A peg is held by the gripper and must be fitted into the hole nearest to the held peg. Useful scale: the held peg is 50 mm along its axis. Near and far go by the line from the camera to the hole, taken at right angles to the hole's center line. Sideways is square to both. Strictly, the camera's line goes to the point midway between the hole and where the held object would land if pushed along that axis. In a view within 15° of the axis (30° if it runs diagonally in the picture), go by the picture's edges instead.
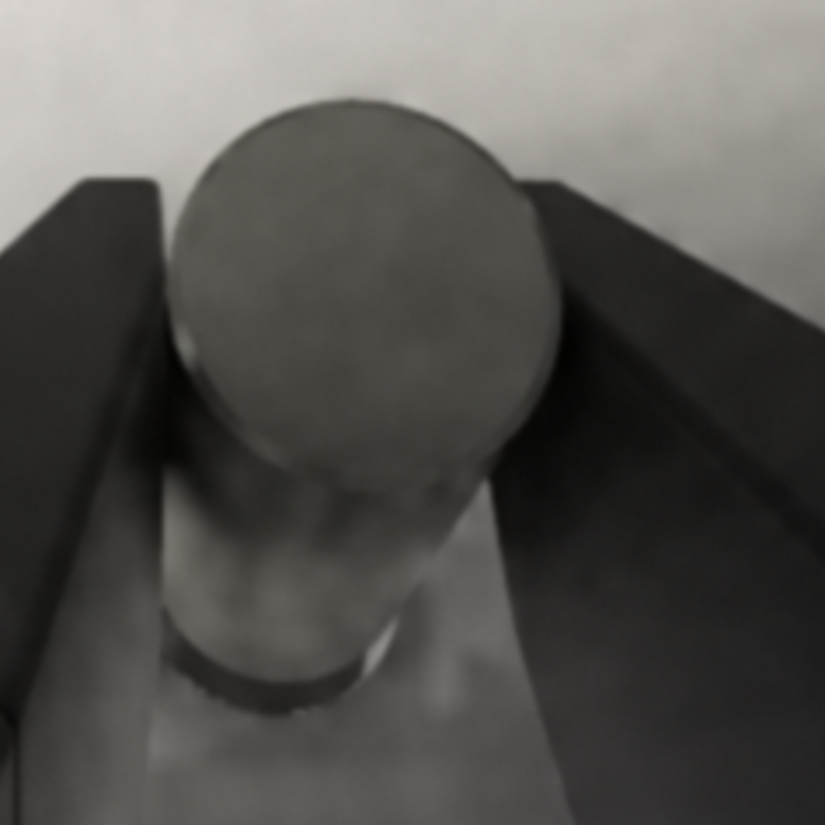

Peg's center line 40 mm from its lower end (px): (342, 347)
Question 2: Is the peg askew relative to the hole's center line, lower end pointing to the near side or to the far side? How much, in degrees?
Far side, 7°
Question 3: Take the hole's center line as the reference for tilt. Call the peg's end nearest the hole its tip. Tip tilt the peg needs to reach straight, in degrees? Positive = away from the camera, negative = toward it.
-7°
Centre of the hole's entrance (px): (269, 565)
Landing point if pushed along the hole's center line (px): (266, 566)
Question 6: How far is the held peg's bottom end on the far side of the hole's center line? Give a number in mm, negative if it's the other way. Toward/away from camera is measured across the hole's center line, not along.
0
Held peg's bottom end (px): (278, 536)
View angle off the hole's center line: 18°
